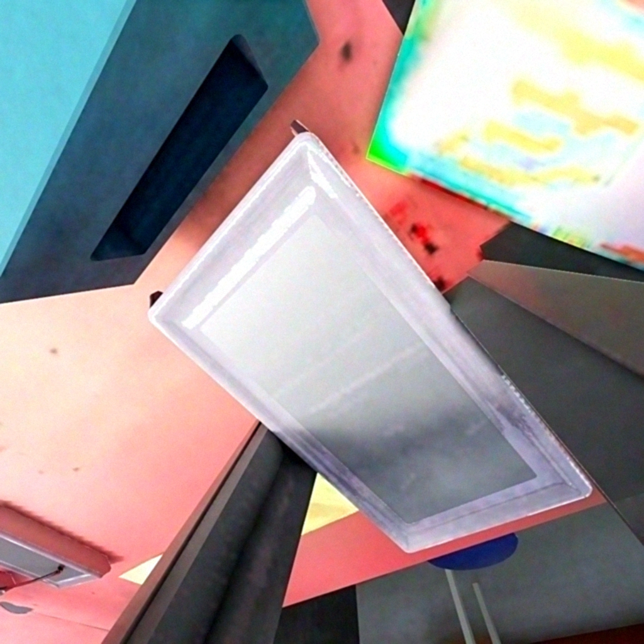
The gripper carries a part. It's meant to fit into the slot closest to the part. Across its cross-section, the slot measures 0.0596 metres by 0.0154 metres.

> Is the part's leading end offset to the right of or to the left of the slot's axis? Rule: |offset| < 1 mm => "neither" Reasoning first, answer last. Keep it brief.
Leading end at [212, 221], slot at [175, 175]
Gap along the axis ≈ 13.5 mm
Pushed straight in, it lands at [174, 176]
Its miss has a component of 1.5 px to the left
Scale that way ≈ 4.32 px/mm
Offset = 1.5 / 4.32 = 0.3 mm
Answer: neither
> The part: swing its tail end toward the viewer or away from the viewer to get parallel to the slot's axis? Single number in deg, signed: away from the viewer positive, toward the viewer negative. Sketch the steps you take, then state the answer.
If it were straight, the part would be seen about 64° from end-on
It's seen about 74° from end-on
Its tail end leans 74 - 64 = 10° away from the viewer, so its leading end points toward the viewer
Answer: -10
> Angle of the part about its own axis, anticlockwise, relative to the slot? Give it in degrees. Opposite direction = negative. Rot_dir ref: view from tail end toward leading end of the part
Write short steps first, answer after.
Across its leading end, its midline runs from [151, 295] to [295, 120]
Matched to the slot, that would run from [150, 295] to [295, 121]
So it's rolled about 1° anticlockwise
Answer: 1
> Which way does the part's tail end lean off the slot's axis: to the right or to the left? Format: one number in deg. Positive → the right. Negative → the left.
4
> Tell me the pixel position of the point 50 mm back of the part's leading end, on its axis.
[350, 367]
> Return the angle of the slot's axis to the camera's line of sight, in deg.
56°
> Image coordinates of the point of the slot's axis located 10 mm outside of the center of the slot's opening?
[203, 209]
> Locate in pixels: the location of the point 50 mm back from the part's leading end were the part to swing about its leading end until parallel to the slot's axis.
[347, 384]
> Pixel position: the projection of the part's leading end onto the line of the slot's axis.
[213, 221]
